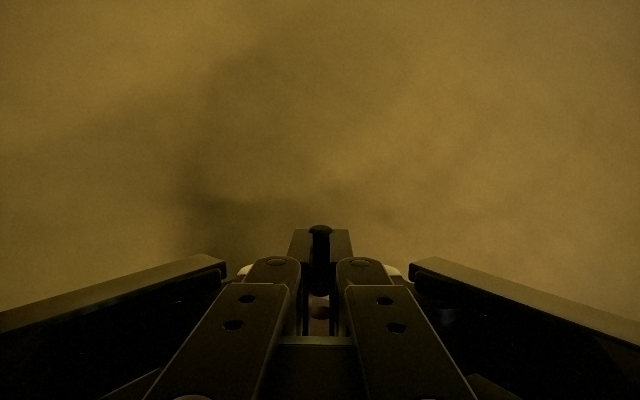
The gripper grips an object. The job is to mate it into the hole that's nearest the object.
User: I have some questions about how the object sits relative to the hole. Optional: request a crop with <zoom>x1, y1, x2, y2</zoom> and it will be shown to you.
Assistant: <zoom>240, 200, 400, 360</zoom>
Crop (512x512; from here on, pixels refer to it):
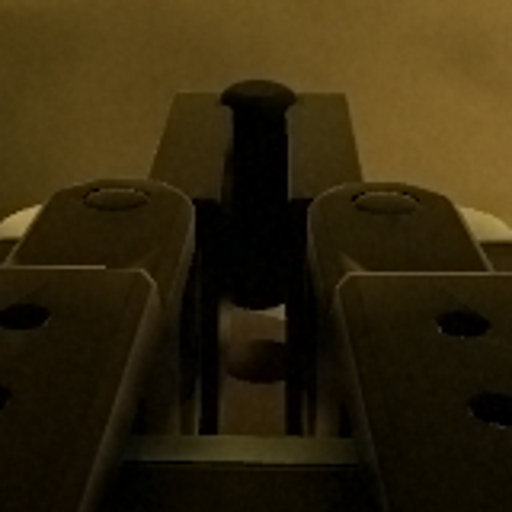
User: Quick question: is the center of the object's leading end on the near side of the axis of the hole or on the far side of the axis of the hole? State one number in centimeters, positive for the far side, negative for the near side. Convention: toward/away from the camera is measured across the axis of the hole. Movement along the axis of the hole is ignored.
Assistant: -0.34
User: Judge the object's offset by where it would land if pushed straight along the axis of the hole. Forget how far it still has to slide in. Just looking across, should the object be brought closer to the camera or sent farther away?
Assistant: farther away
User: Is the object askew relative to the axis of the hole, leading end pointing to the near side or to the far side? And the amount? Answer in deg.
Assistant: far side, 1°
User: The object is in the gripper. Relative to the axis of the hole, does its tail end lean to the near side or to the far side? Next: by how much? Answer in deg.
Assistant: near side, 1°
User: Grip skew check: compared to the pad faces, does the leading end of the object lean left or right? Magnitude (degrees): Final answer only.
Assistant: 0°
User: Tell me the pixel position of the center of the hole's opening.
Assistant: [261, 360]
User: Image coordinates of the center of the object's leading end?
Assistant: [256, 297]
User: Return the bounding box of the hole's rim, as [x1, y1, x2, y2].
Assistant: [219, 339, 304, 383]
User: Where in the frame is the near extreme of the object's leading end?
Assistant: [256, 317]
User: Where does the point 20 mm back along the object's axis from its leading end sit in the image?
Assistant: [258, 128]
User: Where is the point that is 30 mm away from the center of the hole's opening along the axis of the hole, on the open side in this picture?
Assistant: [262, 116]
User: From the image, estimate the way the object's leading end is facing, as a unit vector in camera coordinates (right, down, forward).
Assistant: [-0.01, 0.97, 0.25]
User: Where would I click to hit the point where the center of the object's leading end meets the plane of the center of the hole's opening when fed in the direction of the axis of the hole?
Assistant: [256, 376]
